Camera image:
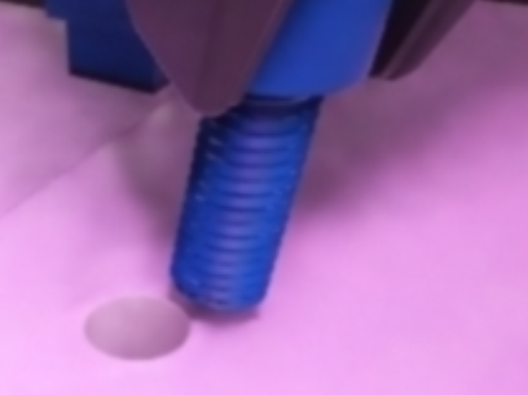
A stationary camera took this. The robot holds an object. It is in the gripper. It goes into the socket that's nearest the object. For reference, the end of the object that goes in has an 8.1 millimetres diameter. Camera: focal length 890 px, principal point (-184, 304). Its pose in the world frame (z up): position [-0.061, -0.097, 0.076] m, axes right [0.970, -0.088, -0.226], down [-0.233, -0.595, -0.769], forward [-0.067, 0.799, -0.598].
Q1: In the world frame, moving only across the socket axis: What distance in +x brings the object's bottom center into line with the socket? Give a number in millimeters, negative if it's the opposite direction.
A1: -7.0
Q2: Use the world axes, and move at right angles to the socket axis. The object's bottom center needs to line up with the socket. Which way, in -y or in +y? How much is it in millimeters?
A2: +y, 0.6 mm
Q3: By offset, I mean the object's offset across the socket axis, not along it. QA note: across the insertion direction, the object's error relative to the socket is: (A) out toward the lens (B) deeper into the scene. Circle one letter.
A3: B
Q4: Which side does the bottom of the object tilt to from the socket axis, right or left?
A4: left
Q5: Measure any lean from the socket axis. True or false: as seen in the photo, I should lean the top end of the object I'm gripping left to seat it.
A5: True
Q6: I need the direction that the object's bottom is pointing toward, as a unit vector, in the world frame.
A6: [-0.15, 0.02, -0.99]
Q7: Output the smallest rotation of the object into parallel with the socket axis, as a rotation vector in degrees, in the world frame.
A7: [-1, -8, 0]
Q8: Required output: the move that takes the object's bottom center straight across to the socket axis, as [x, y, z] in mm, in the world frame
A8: [-7.0, 0.6, 0.0]
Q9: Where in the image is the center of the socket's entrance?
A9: (136, 325)
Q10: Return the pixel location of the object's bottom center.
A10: (216, 281)
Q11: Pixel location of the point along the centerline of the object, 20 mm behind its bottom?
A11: (270, 65)
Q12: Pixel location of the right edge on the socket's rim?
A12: (189, 326)
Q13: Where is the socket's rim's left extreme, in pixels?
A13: (84, 323)
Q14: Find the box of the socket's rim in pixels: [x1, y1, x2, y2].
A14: [85, 294, 188, 358]
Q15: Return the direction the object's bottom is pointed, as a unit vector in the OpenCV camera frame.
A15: [0.08, 0.78, 0.62]
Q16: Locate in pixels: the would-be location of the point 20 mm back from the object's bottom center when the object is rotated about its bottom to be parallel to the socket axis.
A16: (228, 70)
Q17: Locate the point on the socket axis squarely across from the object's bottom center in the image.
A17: (135, 296)
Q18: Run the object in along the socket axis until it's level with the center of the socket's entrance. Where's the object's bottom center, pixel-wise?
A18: (215, 311)
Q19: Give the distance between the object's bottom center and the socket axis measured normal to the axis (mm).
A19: 7.0 mm
